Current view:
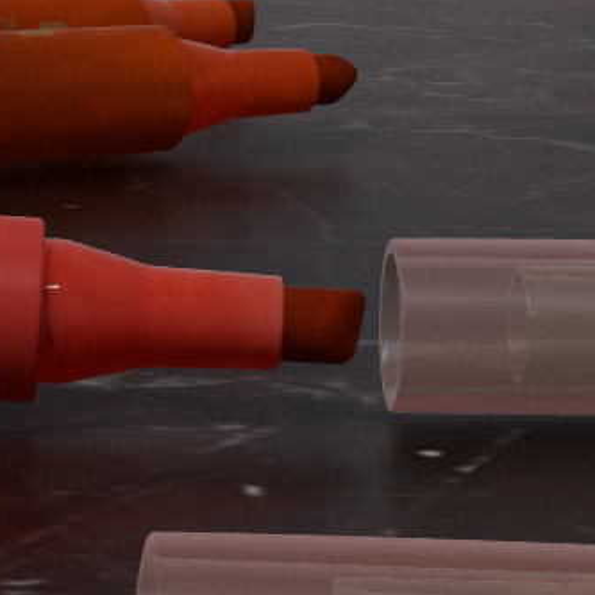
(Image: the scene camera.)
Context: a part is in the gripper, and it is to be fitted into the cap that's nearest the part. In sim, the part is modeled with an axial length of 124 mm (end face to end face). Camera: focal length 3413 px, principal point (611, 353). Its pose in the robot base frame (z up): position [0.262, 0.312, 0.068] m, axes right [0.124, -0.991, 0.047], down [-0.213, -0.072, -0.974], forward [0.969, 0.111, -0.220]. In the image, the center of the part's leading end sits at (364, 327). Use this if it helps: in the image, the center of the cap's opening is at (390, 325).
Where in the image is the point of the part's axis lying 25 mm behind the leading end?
(53, 310)

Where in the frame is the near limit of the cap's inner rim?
(399, 325)

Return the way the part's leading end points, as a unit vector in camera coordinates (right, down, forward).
[0.98, 0.05, 0.21]

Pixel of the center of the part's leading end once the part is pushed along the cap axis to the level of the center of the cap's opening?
(393, 327)

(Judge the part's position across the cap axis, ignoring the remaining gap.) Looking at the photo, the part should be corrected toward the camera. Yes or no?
No

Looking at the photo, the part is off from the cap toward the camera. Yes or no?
Yes

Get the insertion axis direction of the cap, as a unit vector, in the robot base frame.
[0.31, -0.95, 0.00]

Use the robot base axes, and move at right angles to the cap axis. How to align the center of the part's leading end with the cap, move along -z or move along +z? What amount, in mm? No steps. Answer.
-z, 0.2 mm

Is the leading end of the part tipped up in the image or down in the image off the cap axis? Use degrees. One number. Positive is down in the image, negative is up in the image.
3

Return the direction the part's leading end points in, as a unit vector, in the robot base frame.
[0.31, -0.95, -0.05]

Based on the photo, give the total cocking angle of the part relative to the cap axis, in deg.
3°
